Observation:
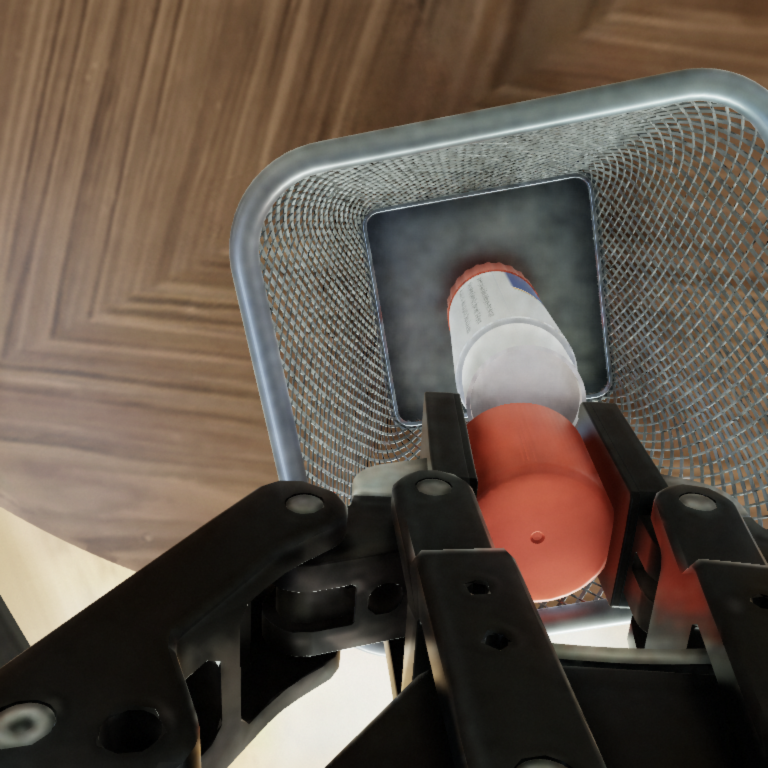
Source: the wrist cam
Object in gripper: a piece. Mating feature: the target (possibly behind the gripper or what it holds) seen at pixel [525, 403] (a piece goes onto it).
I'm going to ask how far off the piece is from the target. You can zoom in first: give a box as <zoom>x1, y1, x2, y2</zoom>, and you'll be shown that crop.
<zoom>230, 270, 660, 700</zoom>
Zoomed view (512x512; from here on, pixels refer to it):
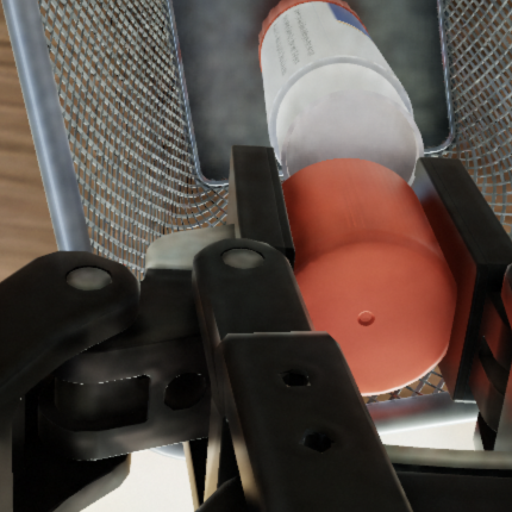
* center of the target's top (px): (352,158)
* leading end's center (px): (341,233)
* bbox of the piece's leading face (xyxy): [258, 157, 424, 305]
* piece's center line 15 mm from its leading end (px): (355,279)
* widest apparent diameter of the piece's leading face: 167 px
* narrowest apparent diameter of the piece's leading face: 147 px
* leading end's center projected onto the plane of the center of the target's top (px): (339,224)
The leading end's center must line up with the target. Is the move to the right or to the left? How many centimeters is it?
right, 0.52 cm
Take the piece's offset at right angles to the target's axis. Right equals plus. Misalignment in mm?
-5.2 mm
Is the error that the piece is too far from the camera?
Yes
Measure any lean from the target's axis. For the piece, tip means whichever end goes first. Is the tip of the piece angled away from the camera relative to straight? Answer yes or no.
no
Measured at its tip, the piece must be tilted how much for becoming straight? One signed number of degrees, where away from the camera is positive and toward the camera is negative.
+6°
